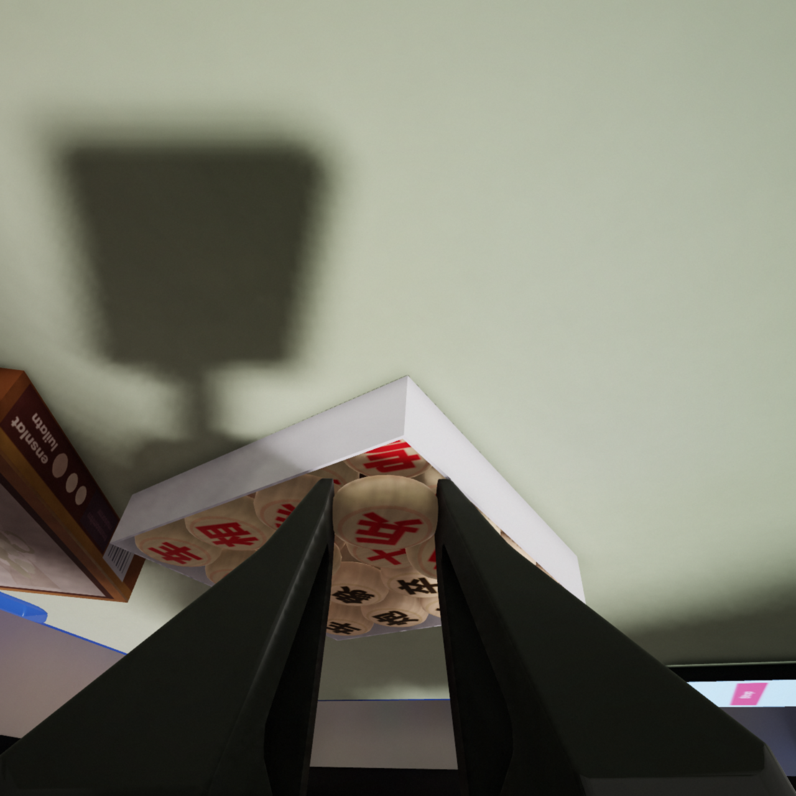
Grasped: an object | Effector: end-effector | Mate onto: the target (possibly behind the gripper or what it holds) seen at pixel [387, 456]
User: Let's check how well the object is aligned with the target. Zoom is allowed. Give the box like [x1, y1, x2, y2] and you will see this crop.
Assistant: [310, 390, 470, 550]
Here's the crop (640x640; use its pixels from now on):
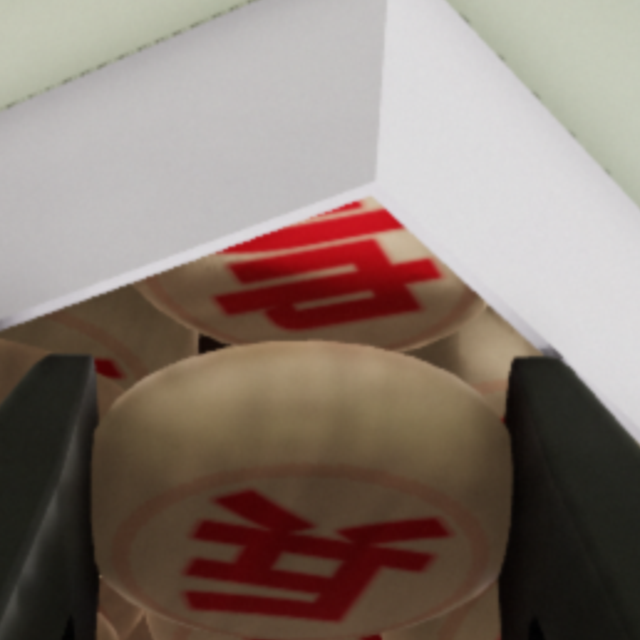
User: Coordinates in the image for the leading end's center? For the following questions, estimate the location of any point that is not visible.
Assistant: (301, 439)
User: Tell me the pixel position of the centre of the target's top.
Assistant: (309, 266)
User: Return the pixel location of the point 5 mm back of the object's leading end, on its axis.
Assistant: (301, 514)
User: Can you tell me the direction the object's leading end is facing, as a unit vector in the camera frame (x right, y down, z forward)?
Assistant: [-0.02, -0.74, 0.67]
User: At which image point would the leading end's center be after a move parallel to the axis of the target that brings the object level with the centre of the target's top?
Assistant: (312, 304)
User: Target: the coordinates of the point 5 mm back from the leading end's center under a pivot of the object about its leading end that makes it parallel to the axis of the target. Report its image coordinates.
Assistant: (294, 514)
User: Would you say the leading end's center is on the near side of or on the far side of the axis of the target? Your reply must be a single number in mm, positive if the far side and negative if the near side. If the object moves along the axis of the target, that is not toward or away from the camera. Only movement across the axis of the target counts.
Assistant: +4.3
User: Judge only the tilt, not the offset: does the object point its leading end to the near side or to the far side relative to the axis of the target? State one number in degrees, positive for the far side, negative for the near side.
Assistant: +1
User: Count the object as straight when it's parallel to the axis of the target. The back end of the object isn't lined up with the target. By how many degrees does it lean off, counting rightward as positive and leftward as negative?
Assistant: +4°
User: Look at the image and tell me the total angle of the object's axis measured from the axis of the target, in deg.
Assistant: 4 degrees
